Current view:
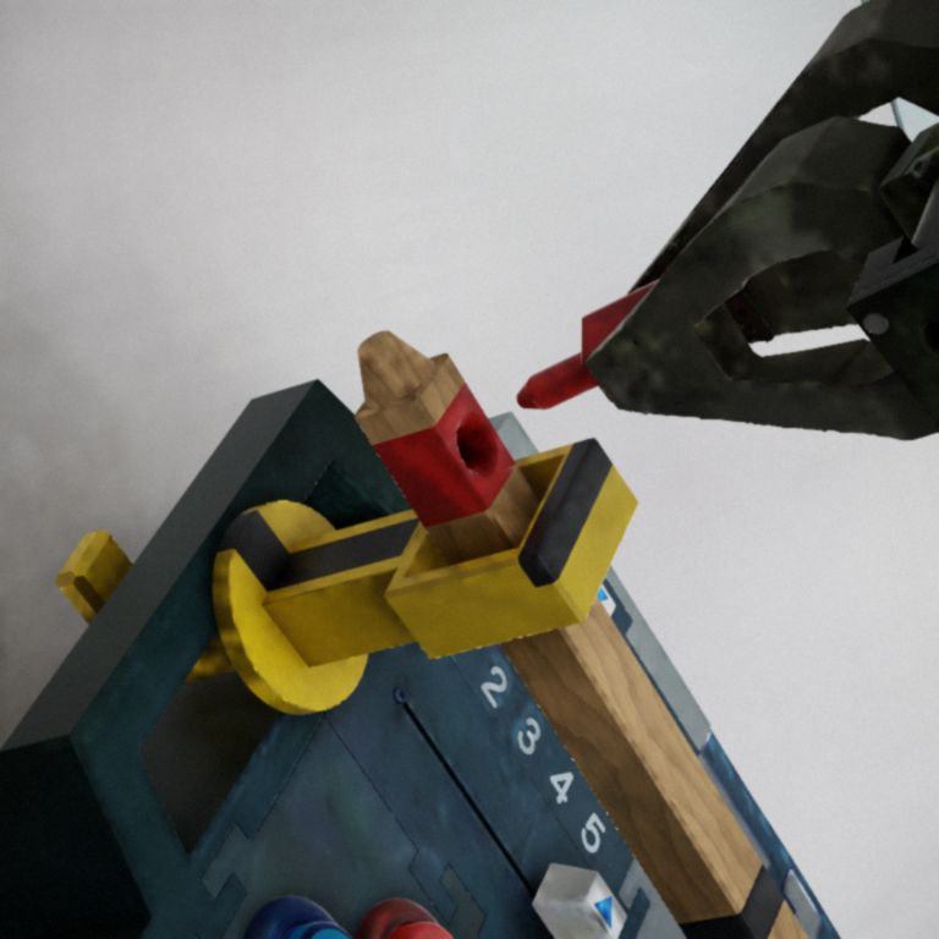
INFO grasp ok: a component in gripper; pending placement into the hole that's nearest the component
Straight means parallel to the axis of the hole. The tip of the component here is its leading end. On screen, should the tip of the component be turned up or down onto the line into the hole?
up

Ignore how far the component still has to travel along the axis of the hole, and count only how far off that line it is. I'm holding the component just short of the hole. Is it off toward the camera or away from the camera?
It's off toward the camera.

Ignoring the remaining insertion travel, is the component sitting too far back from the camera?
No.

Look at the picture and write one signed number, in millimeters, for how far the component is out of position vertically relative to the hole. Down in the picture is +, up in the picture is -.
-5.5 mm

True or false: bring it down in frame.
True

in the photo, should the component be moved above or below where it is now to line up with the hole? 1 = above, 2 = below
2

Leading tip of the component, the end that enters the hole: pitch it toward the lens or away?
Toward the lens

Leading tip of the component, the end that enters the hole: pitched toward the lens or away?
Away
